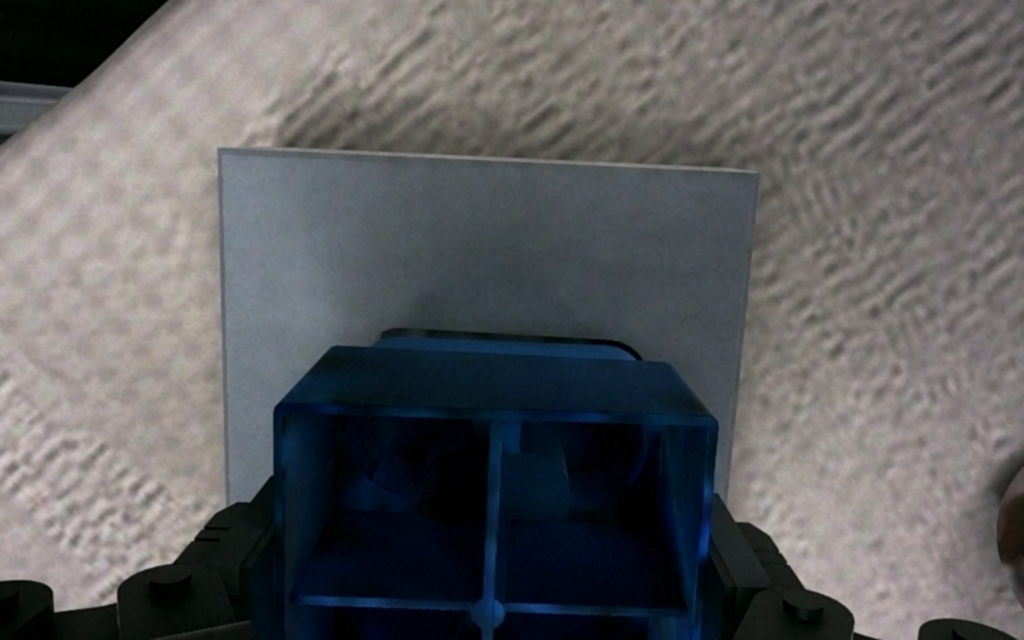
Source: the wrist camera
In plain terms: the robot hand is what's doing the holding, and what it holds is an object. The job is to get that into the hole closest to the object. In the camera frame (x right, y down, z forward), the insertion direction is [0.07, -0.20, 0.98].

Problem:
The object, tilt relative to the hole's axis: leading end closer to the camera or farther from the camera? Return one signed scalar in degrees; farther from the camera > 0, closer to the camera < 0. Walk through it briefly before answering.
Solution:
Leading end at [496, 483]
50 mm back along its center line: [489, 597]
If it were straight, that would be at [468, 607]
The difference has a component of 14.1 px closer to the camera
At about 5.94 px/mm, that's 14.1 / 5.94 = 2.4 mm
Its tail end leans asin(2.4 / 50) = 3° that way, so its leading end points farther from the camera
Answer: 3

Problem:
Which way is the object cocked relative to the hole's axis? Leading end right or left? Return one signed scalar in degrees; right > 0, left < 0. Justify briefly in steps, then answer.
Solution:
Leading end at [496, 483]
50 mm back along its center line: [489, 597]
If it were straight, that would be at [468, 607]
The difference has a component of 17.6 px right
At about 6.53 px/mm, that's 17.6 / 6.53 = 2.7 mm
Its tail end leans asin(2.7 / 50) = 3° that way, so its leading end points left
Answer: -3

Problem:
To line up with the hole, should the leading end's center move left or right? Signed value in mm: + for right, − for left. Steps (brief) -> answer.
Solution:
Leading end at [496, 483], hole at [498, 474]
Gap along the axis ≈ 3.9 mm
Pushed straight in, it lands at [498, 476]
Its miss has a component of 0.2 px left
Scale that way ≈ 4.69 px/mm
Offset = 0.2 / 4.69 = 0.0 mm
Answer: 0.0

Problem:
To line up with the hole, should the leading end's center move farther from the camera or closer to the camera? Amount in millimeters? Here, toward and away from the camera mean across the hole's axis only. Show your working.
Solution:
Leading end at [496, 483], hole at [498, 474]
Gap along the axis ≈ 3.9 mm
Pushed straight in, it lands at [498, 476]
Its miss has a component of 1.7 px farther from the camera
Scale that way ≈ 4.41 px/mm
Offset = 1.7 / 4.41 = 0.4 mm
Answer: Closer, 0.4 mm

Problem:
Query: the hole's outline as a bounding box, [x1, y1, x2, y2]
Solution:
[358, 325, 652, 616]

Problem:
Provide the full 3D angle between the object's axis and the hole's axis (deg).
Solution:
4 deg
